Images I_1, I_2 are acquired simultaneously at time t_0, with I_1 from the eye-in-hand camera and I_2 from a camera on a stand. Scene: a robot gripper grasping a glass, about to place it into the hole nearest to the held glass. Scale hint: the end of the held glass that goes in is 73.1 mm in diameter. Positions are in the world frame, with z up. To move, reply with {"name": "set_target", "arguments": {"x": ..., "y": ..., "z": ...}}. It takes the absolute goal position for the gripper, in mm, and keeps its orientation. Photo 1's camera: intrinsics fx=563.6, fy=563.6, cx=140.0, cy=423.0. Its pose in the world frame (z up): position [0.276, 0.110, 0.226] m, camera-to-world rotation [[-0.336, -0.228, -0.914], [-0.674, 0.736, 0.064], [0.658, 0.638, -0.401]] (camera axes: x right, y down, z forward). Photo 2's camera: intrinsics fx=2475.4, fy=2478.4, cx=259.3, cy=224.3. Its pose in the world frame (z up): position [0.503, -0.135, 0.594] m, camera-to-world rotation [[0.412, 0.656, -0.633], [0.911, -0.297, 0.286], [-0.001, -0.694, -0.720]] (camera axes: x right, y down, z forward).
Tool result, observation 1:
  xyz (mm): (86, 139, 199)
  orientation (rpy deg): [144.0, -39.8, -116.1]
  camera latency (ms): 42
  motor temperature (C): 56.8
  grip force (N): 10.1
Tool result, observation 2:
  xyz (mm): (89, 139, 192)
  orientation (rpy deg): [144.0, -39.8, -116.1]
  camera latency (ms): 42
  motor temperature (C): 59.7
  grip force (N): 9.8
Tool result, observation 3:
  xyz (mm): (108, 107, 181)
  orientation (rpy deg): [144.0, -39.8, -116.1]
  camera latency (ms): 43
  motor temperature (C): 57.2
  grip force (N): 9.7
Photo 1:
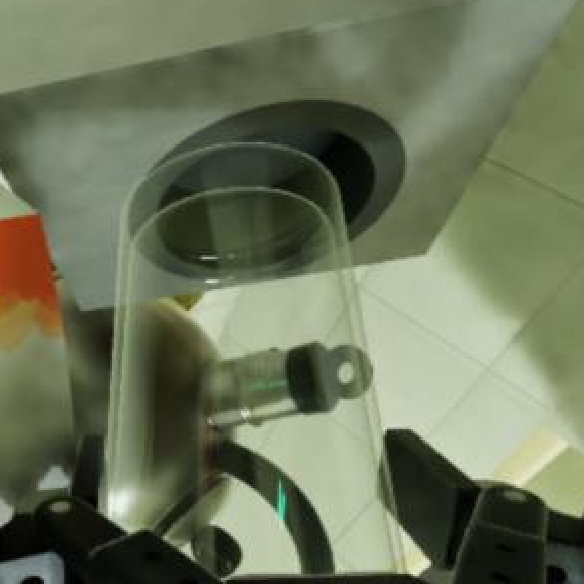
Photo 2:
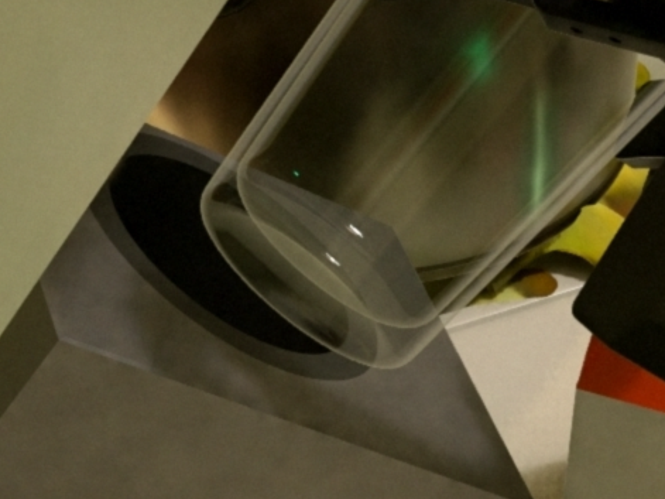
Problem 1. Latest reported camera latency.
43 ms
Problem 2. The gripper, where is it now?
(108, 107, 181)
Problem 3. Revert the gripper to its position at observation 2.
{"name": "set_target", "arguments": {"x": 89, "y": 139, "z": 192}}
